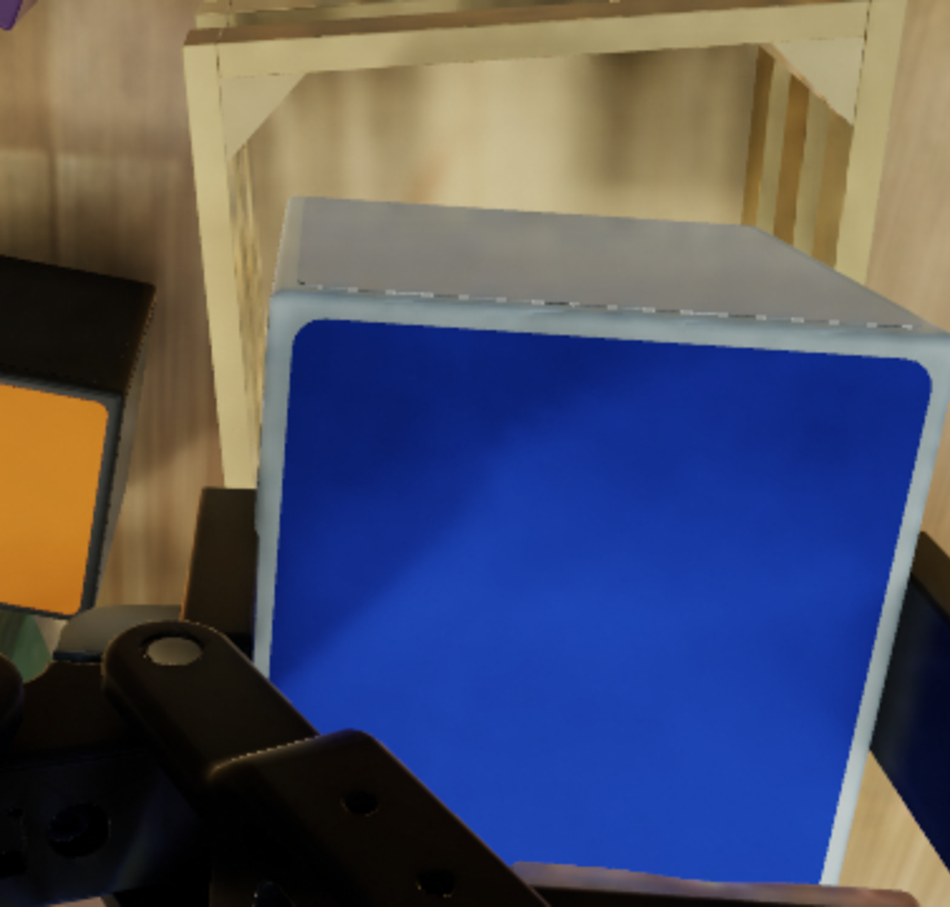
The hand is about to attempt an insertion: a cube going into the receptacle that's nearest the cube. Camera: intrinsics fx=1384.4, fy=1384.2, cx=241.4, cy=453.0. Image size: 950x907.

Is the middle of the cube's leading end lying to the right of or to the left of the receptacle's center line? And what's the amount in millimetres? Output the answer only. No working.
3.6 mm left
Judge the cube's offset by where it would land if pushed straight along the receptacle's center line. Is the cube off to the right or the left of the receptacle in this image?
The left
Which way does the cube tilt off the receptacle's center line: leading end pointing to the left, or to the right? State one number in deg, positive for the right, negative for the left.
-3
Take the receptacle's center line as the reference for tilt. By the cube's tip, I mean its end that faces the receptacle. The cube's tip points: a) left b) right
a
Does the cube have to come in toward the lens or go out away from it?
out
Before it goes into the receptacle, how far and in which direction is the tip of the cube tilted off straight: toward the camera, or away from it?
10° away from the camera
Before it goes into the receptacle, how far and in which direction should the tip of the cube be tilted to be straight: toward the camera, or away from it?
10° toward the camera
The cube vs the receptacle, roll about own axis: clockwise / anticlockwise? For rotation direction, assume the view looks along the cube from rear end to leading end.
Clockwise
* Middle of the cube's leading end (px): (495, 432)
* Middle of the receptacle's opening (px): (526, 470)
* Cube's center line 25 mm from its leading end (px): (515, 486)
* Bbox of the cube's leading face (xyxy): [259, 193, 759, 650]
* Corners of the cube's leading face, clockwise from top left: (287, 193), (759, 224), (684, 650), (259, 617)
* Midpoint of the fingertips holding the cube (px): (541, 554)
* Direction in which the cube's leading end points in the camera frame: [0.06, -0.32, 0.95]
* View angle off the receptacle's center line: 31°
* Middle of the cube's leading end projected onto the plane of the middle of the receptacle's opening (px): (481, 366)
